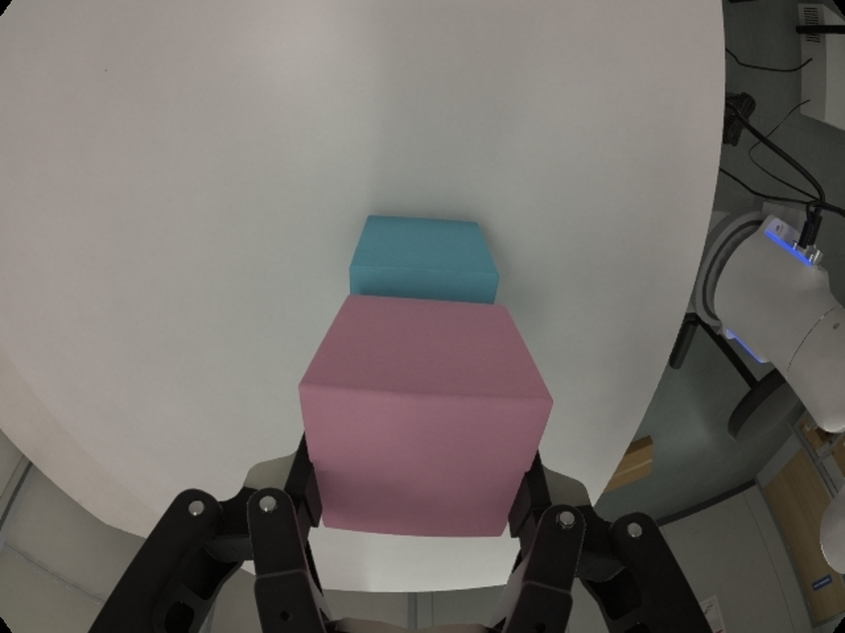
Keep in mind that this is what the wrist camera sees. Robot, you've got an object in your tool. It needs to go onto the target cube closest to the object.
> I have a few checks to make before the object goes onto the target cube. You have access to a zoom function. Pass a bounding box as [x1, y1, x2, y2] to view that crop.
[250, 120, 690, 560]
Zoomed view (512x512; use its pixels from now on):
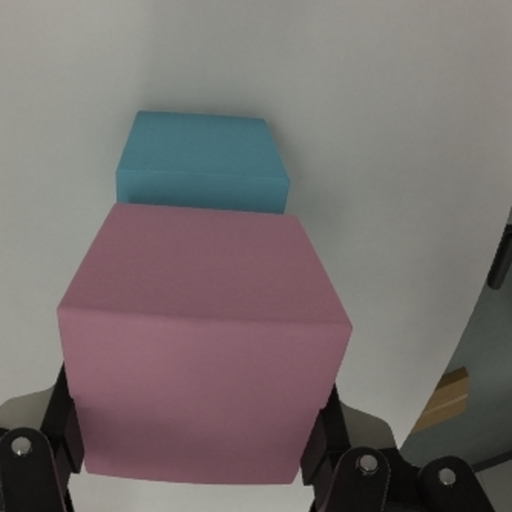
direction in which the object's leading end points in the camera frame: [0.01, -0.41, 0.91]
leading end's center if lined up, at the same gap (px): (198,274)
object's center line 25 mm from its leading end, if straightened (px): (200,342)
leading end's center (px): (199,287)
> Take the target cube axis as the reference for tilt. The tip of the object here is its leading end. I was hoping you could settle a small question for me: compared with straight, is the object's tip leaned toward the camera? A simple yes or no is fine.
No
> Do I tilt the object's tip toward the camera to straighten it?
Yes.
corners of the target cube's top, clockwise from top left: (113,169), (292,180), (263,304), (121,298)
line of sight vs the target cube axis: 38°
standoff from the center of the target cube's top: 15.6 mm
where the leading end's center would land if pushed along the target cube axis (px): (199,259)
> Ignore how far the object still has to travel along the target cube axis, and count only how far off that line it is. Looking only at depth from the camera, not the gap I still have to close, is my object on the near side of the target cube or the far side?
It's on the far side.
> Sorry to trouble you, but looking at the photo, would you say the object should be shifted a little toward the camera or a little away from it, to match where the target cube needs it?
toward
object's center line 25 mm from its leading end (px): (198,331)
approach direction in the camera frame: [-0.01, -0.58, 0.81]
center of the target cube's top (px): (198,246)
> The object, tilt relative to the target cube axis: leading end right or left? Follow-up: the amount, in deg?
1° right
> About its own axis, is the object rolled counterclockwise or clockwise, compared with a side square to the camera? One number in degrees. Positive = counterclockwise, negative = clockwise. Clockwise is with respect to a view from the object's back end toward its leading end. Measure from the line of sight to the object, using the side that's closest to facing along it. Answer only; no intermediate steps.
-3
